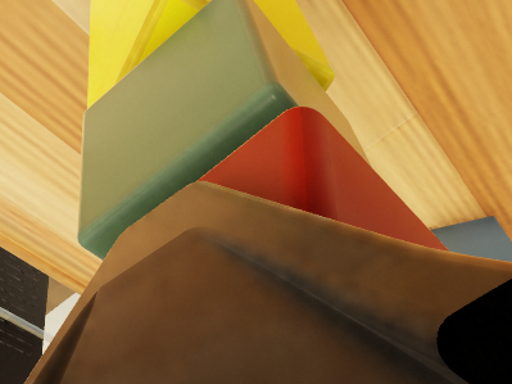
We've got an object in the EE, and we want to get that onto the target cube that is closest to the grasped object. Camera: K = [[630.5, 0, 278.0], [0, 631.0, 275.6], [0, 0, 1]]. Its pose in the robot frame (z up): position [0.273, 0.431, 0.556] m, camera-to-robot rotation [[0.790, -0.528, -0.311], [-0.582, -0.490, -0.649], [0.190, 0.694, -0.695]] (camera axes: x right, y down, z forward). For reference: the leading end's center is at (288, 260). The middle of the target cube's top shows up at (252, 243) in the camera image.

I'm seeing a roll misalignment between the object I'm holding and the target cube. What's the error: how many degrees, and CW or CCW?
5° CCW

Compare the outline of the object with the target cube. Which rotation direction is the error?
Counterclockwise

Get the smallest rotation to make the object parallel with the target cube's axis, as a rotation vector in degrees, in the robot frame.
[7, 8, 0]

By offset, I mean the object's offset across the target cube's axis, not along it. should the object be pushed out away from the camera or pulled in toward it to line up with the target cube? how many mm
pushed out away from the camera, 0.7 mm

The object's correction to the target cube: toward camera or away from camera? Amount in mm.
Away from camera, 0.7 mm.

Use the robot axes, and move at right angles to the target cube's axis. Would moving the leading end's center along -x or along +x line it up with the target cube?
-x

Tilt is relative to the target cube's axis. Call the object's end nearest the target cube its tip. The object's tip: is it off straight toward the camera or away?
Away, by 3°.

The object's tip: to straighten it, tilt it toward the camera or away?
Toward, by 3°.

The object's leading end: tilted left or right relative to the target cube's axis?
right

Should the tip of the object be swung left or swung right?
It should be swung left.

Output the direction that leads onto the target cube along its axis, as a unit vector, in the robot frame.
[0.00, 0.00, -1.00]

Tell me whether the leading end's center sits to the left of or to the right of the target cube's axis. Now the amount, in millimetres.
3.5 mm right
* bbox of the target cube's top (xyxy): [70, 81, 412, 353]
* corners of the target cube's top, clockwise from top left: (70, 245), (277, 81), (412, 241), (235, 353)
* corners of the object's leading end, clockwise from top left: (102, 252), (304, 91), (467, 267), (277, 372)
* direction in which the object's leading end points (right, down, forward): [-0.01, -0.69, 0.72]
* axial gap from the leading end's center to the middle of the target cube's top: 5.0 mm
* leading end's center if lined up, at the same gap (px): (259, 272)
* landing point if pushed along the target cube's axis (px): (279, 231)
